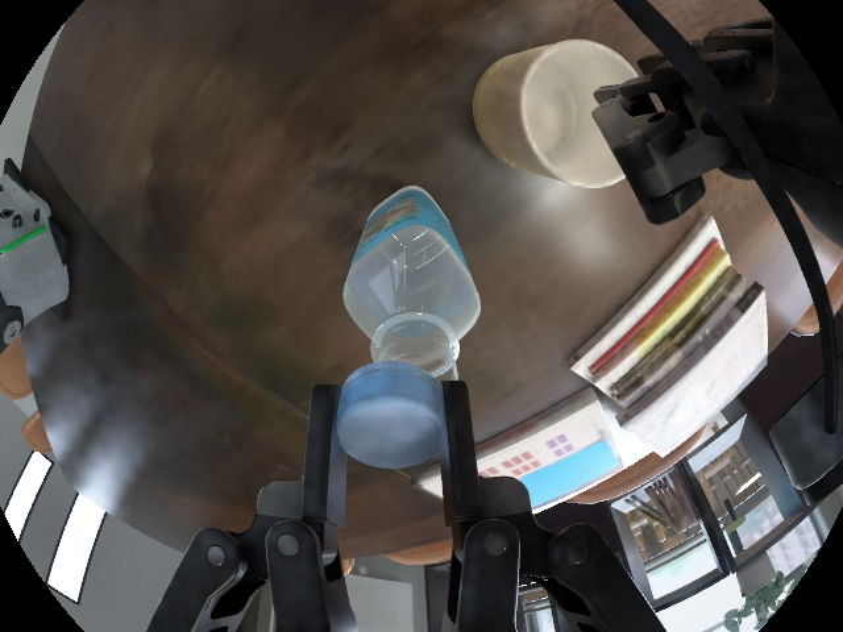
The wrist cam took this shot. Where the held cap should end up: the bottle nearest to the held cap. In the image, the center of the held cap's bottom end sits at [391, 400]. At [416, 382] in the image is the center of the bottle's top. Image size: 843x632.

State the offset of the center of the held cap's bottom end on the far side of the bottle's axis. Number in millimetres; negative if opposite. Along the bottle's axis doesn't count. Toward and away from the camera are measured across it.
-0.6

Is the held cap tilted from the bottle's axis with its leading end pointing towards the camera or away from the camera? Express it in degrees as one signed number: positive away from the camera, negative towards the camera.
6

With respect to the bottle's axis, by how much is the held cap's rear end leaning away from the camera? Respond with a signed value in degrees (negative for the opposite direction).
-6

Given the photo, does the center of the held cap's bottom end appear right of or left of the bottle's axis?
left

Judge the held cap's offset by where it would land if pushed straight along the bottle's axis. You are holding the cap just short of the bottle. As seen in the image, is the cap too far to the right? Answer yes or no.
No
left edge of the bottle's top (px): [375, 382]
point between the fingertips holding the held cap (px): [390, 395]
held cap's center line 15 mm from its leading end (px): [390, 437]
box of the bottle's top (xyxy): [375, 351, 458, 408]
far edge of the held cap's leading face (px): [393, 432]
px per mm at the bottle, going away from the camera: 2.1
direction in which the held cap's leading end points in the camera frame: [-0.05, -0.48, 0.88]
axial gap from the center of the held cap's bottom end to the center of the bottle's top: 7.9 mm
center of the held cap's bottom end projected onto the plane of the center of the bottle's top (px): [392, 381]
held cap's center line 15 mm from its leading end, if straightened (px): [390, 441]
